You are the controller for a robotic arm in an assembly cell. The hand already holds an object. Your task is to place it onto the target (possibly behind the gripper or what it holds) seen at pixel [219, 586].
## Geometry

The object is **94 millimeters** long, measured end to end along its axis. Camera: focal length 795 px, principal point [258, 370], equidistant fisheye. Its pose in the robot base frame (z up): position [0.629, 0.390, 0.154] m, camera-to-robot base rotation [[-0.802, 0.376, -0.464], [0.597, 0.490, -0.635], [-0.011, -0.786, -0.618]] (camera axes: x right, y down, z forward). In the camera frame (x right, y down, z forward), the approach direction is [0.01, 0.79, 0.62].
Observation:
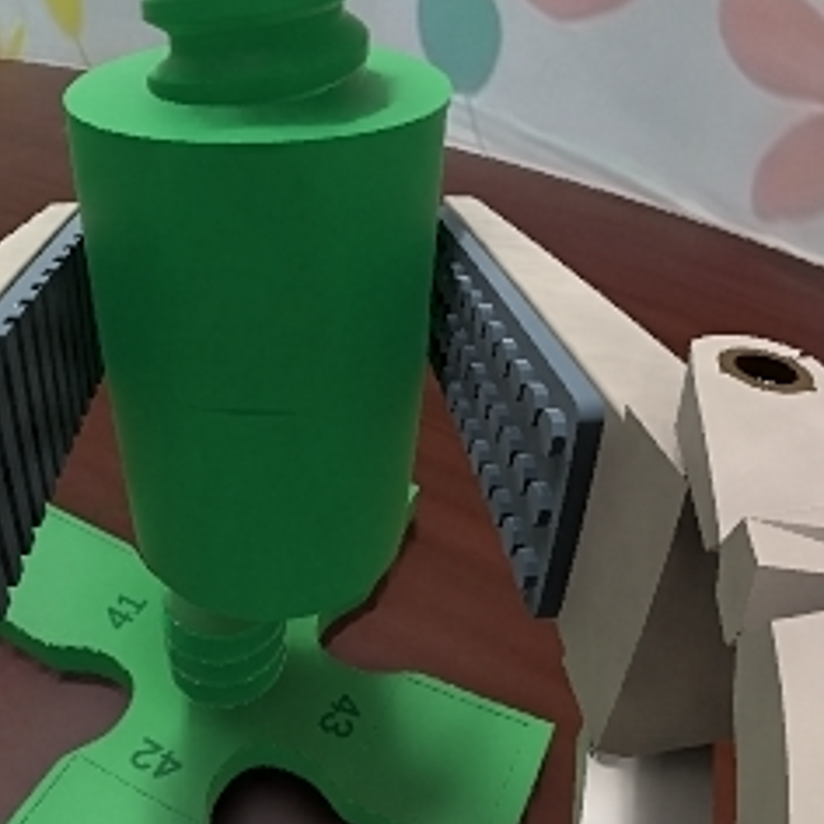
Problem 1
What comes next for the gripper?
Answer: Shift the object 8.9 mm left and 2.7 mm away from the camera. Then push it straight on.

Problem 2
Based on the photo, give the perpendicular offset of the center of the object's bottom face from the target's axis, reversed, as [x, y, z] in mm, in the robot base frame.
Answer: [5.9, -7.2, 0.0]

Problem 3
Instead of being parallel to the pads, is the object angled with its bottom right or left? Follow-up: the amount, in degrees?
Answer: 0°

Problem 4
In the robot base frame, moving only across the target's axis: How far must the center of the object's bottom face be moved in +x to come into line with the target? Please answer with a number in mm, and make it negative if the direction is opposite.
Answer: 5.9

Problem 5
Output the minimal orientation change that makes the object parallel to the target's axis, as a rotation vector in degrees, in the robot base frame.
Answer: [-2, 0, 0]
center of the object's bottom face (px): [269, 511]
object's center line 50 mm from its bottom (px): [261, 215]
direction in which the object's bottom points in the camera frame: [0.03, 0.80, 0.60]
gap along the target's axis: 22.9 mm
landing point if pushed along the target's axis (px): [269, 596]
